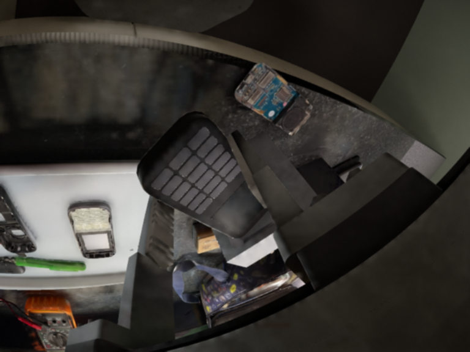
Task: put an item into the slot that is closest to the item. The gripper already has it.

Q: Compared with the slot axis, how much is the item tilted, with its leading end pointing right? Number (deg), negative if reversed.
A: +1
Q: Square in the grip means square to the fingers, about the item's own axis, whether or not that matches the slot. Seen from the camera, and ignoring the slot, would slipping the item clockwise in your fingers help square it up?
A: Yes
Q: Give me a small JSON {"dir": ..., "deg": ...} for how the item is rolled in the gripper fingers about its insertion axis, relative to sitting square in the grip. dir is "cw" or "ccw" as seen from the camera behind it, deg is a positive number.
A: {"dir": "ccw", "deg": 16}
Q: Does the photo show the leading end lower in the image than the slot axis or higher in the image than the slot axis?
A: higher
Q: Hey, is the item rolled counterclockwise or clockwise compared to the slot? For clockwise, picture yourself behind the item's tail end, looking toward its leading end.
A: counterclockwise
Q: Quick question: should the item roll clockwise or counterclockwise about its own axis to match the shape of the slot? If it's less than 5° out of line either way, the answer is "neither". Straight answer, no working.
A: clockwise
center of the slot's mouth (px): (253,225)
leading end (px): (253,216)
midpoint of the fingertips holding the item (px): (197,171)
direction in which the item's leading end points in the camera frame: [0.43, 0.44, 0.79]
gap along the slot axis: 2.7 mm
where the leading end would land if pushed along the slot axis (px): (254,217)
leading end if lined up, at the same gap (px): (252,224)
